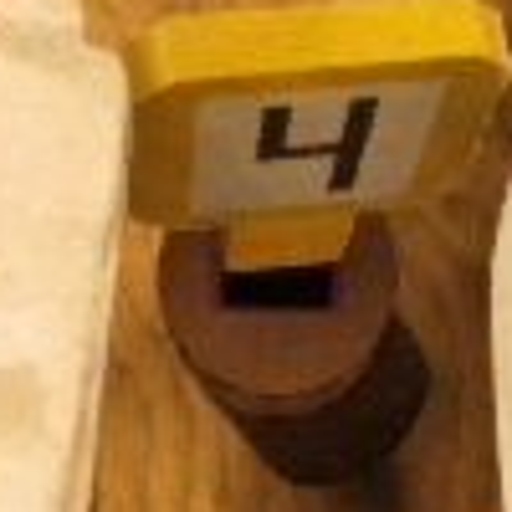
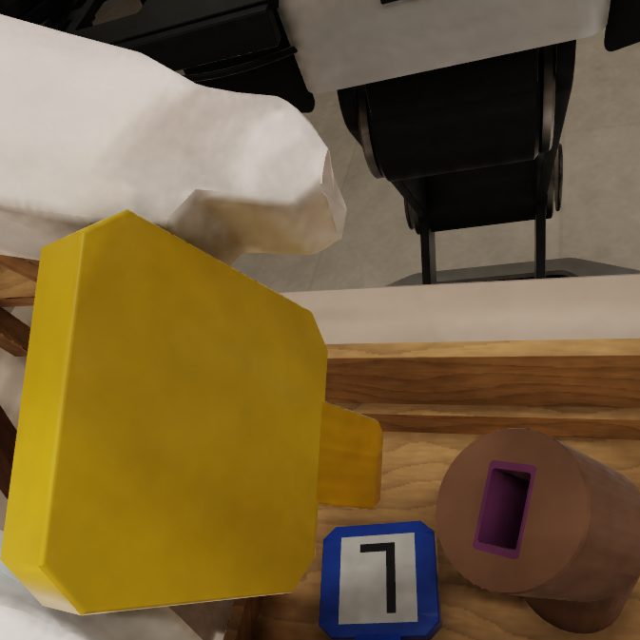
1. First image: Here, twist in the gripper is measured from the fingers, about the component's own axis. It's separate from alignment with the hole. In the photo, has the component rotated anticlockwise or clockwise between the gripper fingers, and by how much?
It has rotated 9.6° anticlockwise between the fingers.

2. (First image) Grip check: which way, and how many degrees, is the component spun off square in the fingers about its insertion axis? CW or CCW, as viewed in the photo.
CCW 9.6°

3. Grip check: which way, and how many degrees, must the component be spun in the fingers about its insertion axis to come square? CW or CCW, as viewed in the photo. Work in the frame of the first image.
CW 9.6°

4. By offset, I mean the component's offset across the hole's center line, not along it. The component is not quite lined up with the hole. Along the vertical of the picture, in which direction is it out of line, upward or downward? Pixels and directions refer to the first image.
Downward

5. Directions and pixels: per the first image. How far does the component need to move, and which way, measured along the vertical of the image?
2.1 mm toward the top

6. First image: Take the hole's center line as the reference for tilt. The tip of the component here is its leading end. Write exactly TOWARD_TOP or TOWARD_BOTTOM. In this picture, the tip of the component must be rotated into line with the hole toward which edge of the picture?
TOWARD_TOP

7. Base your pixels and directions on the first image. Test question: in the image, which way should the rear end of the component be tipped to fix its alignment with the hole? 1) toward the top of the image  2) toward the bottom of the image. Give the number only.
2

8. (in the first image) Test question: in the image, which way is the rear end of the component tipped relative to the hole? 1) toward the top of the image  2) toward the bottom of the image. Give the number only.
1

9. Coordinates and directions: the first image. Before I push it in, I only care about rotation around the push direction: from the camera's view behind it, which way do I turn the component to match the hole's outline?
Clockwise

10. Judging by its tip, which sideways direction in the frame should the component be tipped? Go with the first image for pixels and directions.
Right
